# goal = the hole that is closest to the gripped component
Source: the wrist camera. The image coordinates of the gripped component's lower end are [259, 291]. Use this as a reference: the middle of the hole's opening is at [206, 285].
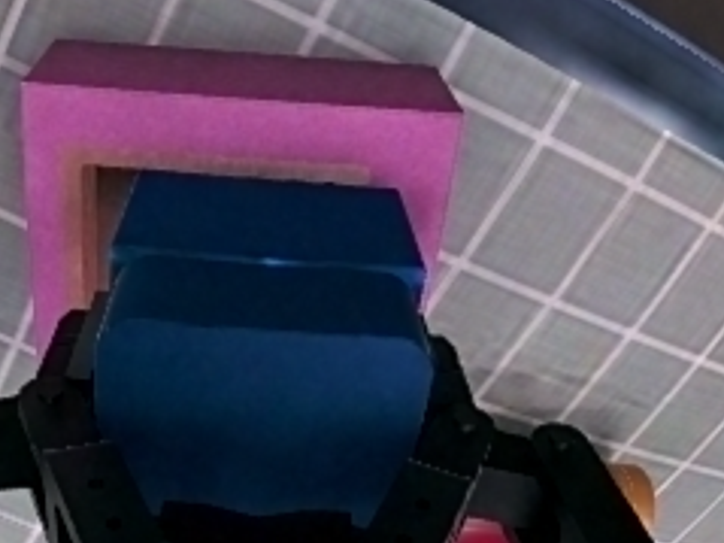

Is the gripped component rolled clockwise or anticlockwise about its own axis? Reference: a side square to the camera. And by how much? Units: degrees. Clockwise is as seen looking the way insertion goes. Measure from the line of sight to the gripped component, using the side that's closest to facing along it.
clockwise, 4°
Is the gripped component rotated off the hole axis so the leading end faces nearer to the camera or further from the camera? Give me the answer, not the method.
further
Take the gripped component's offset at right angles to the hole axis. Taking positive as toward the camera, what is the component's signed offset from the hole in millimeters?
+4.0 mm
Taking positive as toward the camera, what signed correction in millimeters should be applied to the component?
-4.0 mm
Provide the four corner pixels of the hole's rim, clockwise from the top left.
[80, 163], [347, 183], [317, 386], [86, 369]
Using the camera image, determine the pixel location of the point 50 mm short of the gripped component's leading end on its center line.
[255, 419]
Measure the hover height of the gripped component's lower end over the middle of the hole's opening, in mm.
6.9 mm
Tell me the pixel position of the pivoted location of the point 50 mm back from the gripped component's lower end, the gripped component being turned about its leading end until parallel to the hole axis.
[258, 428]
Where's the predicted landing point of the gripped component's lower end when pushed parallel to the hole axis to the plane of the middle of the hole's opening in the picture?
[259, 276]
